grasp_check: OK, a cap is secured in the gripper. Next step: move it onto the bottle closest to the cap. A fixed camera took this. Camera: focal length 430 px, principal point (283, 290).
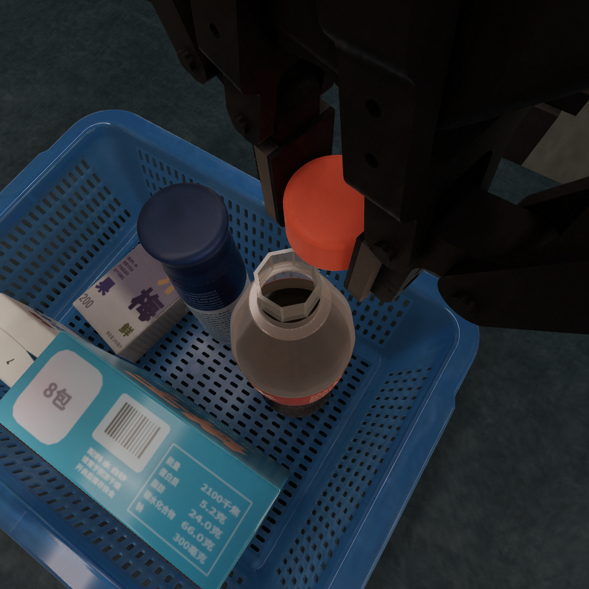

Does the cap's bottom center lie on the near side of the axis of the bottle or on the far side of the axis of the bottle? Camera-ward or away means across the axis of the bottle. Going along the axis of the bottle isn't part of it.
Far side
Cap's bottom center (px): (334, 228)
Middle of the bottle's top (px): (287, 278)
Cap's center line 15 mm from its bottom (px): (337, 200)
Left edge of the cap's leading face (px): (286, 227)
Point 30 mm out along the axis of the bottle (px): (283, 237)
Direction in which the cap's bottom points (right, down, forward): [0.06, 0.35, 0.93]
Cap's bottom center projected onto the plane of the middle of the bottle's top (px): (329, 259)
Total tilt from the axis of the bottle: 1°
